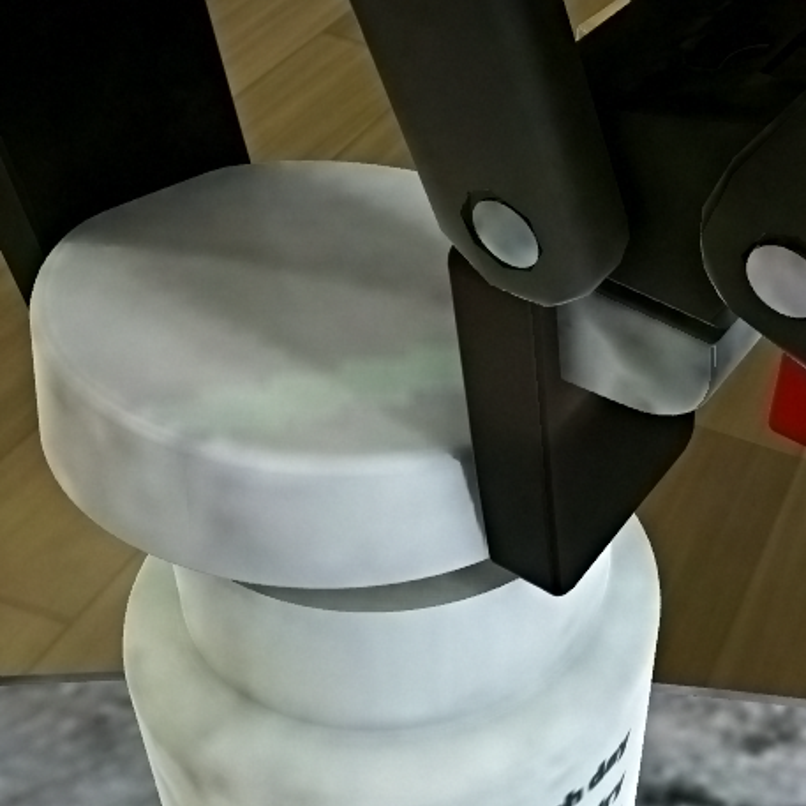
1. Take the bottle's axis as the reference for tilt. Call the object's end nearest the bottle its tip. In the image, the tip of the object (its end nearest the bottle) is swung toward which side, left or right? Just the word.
left
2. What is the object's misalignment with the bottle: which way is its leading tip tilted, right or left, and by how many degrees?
Left, 6 degrees
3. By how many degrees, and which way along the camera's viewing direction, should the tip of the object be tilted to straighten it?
5° away from the camera
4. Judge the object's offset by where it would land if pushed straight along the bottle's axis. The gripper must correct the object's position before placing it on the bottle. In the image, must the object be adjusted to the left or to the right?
To the right
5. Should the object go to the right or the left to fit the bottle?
It should go to the right.
